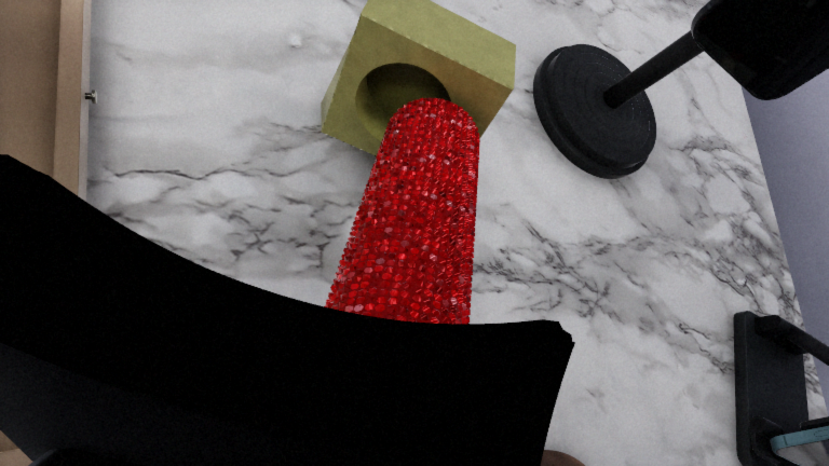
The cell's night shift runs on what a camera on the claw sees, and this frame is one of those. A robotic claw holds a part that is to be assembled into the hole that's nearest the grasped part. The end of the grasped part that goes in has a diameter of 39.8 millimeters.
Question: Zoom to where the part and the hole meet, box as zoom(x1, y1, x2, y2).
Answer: zoom(170, 0, 600, 430)
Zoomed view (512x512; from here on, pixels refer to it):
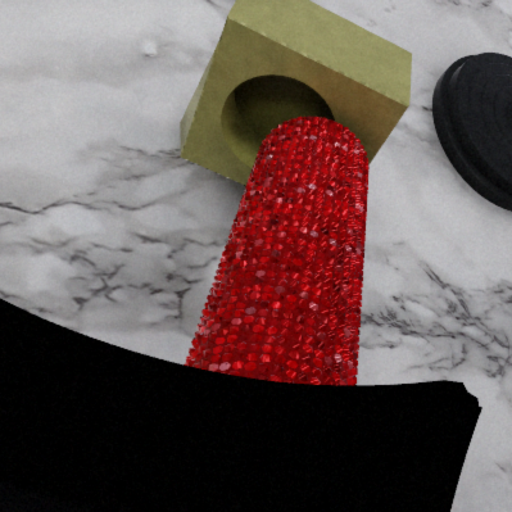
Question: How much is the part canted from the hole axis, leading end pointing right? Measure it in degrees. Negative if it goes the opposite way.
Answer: -1
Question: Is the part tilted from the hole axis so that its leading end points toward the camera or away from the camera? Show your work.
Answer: If it were straight, the part would be seen about 37° from end-on
It's seen about 32° from end-on
Its rear end leans 37 - 32 = 5° toward the camera, so its leading end points away from the camera
Final answer: away
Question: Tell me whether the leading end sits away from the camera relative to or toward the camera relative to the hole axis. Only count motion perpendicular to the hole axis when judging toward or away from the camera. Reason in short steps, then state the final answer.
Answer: Leading end at (313, 163), hole at (278, 129)
Gap along the axis ≈ 3.8 mm
Pushed straight in, it lands at (314, 157)
Its miss has a component of 16.2 px away from the camera
Scale that way ≈ 2.37 px/mm
Offset = 16.2 / 2.37 = 6.8 mm
Final answer: away
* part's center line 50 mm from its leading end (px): (295, 254)
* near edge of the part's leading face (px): (327, 116)
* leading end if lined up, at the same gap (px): (276, 135)
